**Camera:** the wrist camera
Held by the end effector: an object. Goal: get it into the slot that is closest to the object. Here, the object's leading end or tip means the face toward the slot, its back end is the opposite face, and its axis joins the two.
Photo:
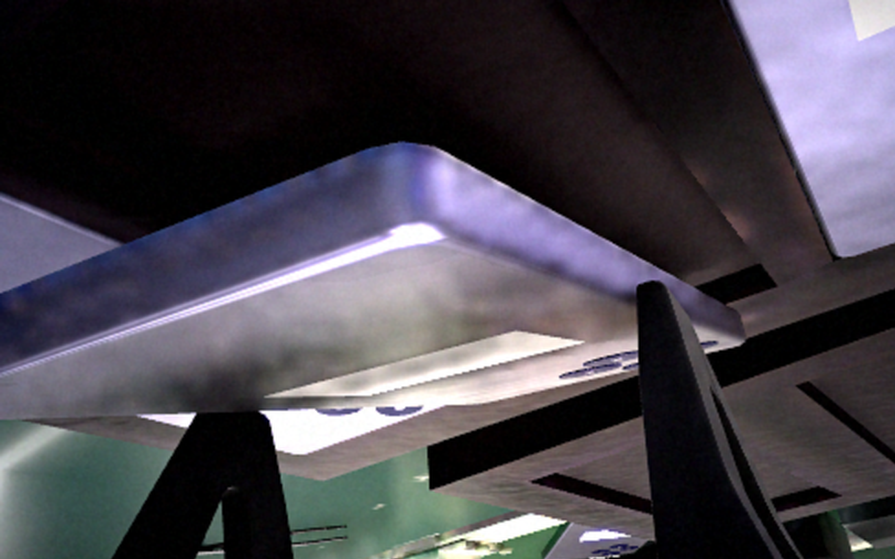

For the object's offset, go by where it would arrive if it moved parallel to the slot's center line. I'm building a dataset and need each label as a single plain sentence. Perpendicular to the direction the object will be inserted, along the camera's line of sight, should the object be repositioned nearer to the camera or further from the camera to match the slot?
It should be repositioned further from the camera.
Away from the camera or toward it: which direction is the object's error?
Toward the camera.
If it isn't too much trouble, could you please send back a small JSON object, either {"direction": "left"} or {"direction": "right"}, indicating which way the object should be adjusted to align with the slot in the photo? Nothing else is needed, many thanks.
{"direction": "right"}
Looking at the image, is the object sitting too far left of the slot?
Yes
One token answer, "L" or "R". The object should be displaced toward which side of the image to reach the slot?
R
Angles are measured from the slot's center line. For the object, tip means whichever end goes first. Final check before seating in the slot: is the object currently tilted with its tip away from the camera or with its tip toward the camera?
It is tilted with its tip 15.4° toward the camera.
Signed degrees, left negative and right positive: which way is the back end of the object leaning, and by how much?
+3.2°
